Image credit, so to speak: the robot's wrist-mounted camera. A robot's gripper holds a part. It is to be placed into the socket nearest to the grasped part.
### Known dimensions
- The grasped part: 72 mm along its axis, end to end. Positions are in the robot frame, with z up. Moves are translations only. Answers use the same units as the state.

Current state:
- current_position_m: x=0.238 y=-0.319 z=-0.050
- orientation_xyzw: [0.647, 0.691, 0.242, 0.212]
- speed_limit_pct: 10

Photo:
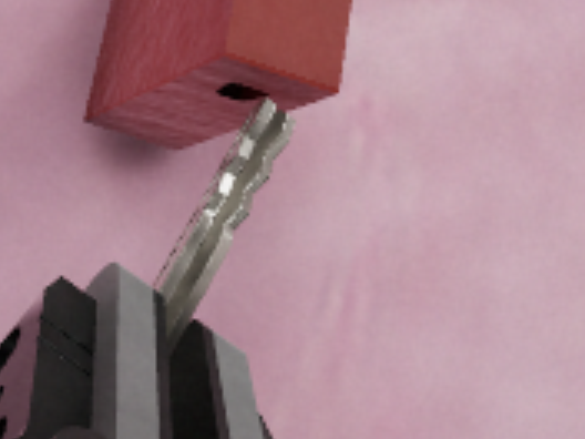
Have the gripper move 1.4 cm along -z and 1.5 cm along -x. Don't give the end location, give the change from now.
x=-0.015 y=0.000 z=-0.014
